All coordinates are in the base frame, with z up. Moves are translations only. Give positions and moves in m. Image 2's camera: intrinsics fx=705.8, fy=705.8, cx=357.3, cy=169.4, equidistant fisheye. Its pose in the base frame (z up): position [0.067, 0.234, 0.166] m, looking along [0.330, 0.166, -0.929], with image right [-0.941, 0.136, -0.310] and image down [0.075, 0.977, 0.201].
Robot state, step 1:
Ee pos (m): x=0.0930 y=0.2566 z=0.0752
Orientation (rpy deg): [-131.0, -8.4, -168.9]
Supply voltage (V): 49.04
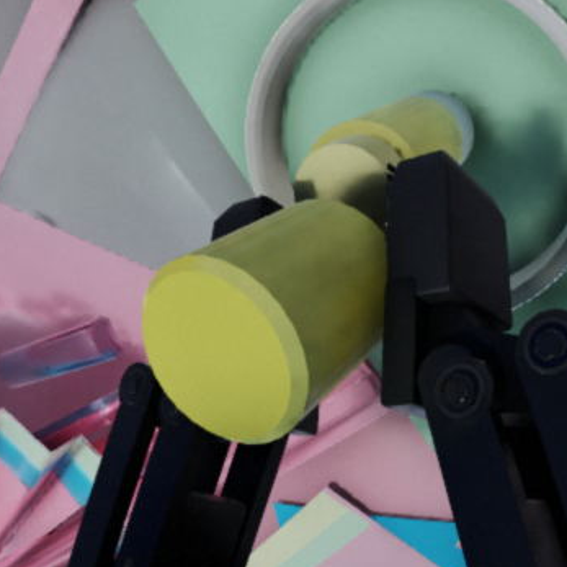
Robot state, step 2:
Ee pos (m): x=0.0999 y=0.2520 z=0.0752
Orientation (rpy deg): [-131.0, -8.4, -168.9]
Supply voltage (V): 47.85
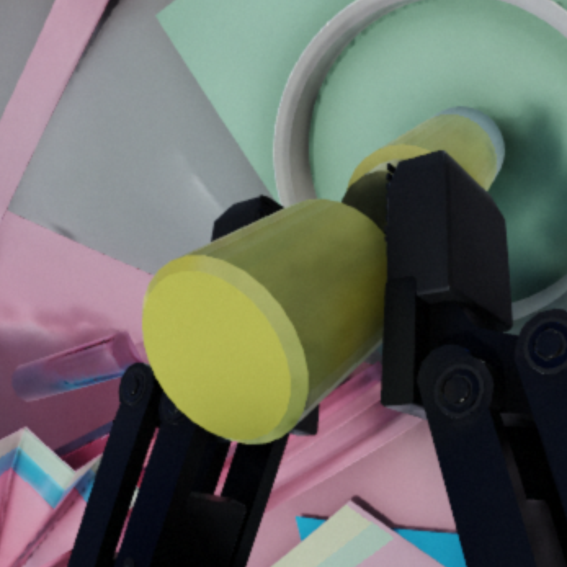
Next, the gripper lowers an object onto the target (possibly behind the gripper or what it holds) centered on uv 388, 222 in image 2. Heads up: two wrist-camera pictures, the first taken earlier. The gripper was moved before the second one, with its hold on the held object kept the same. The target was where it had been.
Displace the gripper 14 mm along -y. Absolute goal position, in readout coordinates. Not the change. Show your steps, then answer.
Now at x=0.0999 y=0.2520 z=0.0752
Move by x=0.0000 y=-0.0140 z=0.0000
x: 0.0999 + 0.0000 = 0.0999
y: 0.2520 - 0.0140 = 0.2380
z: 0.0752 + 0.0000 = 0.0752
Answer: x=0.0999 y=0.2380 z=0.0752
